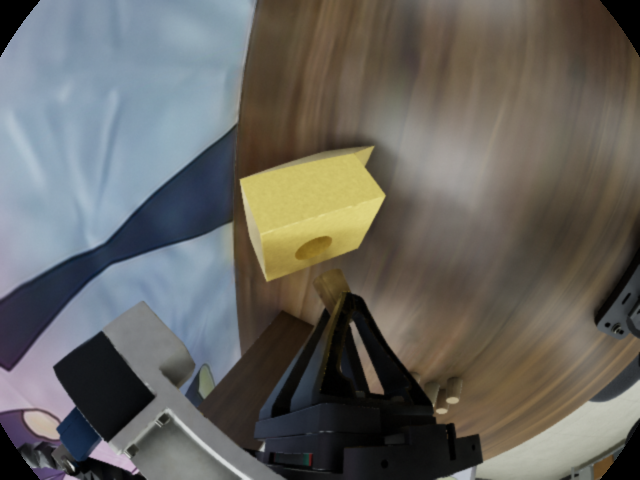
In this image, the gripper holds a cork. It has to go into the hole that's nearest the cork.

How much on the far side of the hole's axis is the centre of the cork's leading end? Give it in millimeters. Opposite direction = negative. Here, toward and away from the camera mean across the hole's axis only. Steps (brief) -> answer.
Leading end at (327, 277), hole at (313, 248)
Gap along the axis ≈ 13.5 mm
Pushed straight in, it lands at (317, 259)
Its miss has a component of 11.7 px further from the camera
Scale that way ≈ 0.61 px/mm
Offset = 11.7 / 0.61 = 19.2 mm
So: 19.2
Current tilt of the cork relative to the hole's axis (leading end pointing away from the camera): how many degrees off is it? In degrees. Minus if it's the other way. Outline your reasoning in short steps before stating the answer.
If it were straight, the cork would be seen about 74° from end-on
It's seen about 69° from end-on
Its tail end leans 74 - 69 = 5° nearer to the camera, so its leading end points further from the camera
So: 5
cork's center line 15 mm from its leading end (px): (337, 298)
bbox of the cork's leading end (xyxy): [311, 268, 341, 286]
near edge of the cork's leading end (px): (324, 272)
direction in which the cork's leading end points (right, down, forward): [-0.41, -0.77, 0.48]
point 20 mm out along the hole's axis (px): (329, 278)
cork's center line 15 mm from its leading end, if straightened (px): (337, 298)
